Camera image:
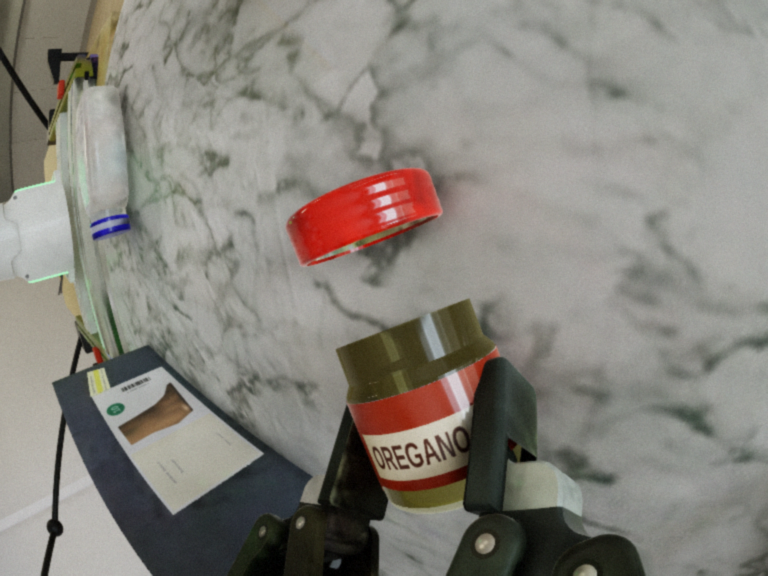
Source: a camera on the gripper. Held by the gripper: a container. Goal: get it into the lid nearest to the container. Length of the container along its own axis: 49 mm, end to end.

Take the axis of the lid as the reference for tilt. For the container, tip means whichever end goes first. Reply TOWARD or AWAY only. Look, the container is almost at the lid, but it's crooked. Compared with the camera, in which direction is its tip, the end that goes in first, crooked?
AWAY
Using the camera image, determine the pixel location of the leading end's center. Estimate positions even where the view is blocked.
(402, 324)
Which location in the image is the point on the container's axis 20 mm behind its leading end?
(427, 389)
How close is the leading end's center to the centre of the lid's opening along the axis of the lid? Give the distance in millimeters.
25 mm
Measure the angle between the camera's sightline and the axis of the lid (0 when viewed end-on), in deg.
86
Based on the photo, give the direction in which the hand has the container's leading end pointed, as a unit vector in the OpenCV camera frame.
[-0.35, -0.93, 0.13]
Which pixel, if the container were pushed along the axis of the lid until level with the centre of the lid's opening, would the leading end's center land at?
(370, 240)
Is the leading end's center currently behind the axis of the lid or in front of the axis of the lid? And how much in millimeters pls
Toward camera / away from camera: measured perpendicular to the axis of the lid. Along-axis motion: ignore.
Hard to tell from this view: somewhere between 18 mm in front and 0 mm. I'd look again from closer, or from another side.
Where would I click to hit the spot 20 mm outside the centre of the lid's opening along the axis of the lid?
(396, 305)
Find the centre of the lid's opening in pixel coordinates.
(372, 240)
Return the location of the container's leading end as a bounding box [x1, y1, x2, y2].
[335, 297, 469, 348]
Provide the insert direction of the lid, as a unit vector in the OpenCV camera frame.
[-0.35, -0.93, -0.06]
